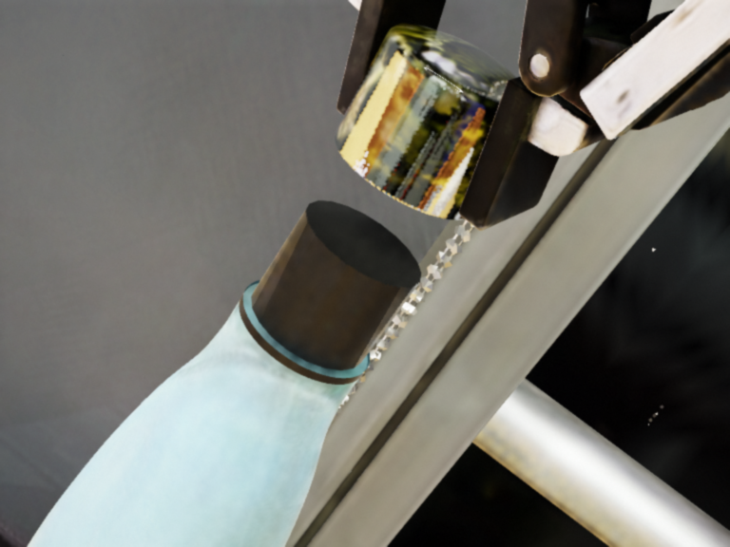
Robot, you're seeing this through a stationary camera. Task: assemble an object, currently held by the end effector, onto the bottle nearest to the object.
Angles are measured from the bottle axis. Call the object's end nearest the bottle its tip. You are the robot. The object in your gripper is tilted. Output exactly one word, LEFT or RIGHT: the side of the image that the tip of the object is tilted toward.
RIGHT
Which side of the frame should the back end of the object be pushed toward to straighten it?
Right
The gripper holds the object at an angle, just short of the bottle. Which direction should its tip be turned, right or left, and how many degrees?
Left, 3 degrees
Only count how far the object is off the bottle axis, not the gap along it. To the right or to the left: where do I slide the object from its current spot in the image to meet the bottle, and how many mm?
To the right, 1.0 mm
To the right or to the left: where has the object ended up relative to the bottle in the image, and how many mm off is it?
To the left, 1.0 mm
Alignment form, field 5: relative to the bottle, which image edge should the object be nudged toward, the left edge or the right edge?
Right edge
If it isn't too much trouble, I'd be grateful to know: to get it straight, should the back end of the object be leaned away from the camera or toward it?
Away
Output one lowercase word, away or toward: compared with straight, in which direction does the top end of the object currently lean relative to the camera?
toward
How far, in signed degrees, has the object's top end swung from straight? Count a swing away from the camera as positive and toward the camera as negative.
-3°
